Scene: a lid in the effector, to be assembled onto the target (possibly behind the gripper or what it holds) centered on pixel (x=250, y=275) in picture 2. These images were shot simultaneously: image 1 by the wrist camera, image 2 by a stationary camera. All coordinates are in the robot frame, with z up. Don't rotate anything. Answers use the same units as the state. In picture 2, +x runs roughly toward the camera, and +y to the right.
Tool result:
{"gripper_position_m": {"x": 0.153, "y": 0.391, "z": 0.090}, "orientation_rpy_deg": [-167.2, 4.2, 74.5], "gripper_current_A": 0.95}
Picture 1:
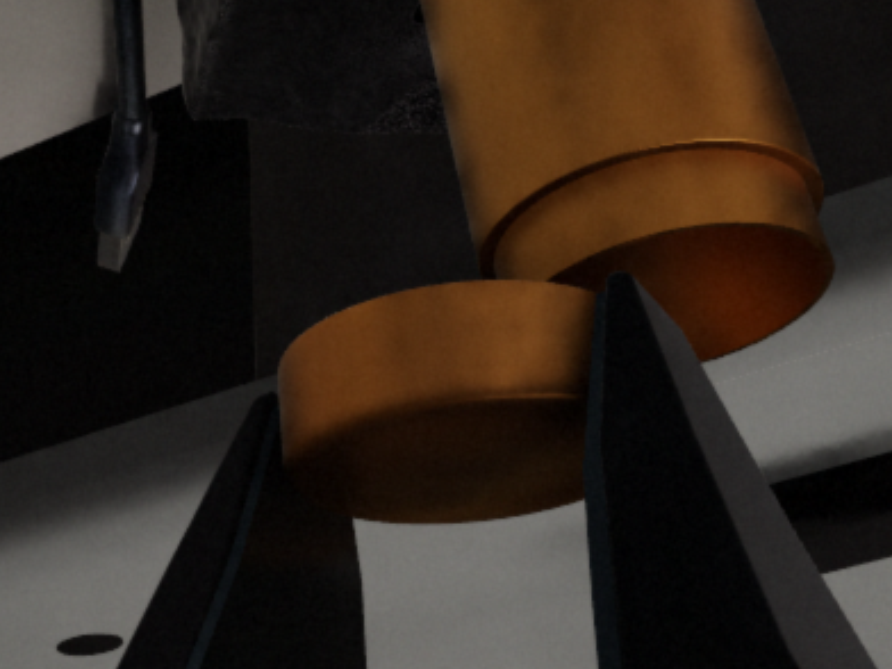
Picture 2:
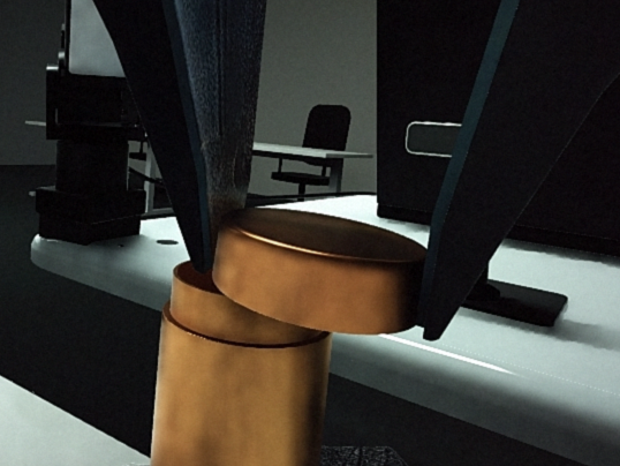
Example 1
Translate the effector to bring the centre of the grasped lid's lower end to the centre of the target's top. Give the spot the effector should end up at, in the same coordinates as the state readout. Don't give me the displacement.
{"x": 0.136, "y": 0.379, "z": 0.087}
